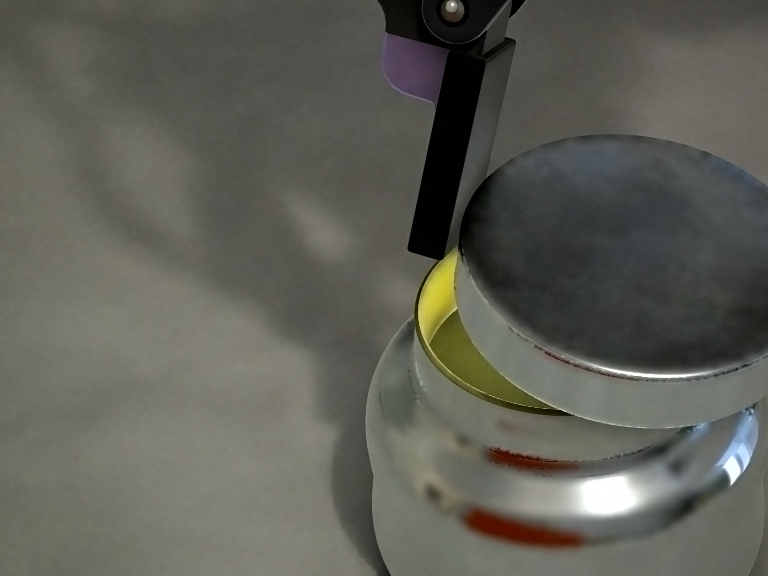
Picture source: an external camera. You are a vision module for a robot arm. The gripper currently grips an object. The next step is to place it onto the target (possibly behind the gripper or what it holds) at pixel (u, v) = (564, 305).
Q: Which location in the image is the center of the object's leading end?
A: (627, 295)
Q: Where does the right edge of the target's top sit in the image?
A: (720, 307)
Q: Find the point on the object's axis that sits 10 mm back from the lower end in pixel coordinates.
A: (636, 256)
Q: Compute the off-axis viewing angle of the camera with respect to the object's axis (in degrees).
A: 46
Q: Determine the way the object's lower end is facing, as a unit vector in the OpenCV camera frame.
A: [-0.04, 0.71, 0.70]
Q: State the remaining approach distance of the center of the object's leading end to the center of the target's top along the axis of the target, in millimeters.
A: 8.5 mm
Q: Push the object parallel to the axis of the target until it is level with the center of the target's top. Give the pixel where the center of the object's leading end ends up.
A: (626, 330)
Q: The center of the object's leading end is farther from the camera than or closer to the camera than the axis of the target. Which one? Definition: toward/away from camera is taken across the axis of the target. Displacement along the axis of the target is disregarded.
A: Closer
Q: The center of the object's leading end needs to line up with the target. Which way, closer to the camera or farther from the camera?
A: Farther
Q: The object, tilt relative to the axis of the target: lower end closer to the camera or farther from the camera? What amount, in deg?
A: 3 degrees farther
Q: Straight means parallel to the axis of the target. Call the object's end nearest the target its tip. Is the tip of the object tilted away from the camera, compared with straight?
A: Yes
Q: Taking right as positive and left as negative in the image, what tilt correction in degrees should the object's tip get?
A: 7°
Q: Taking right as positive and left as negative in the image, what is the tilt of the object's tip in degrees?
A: -7°
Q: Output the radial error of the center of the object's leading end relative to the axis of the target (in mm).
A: 13.5
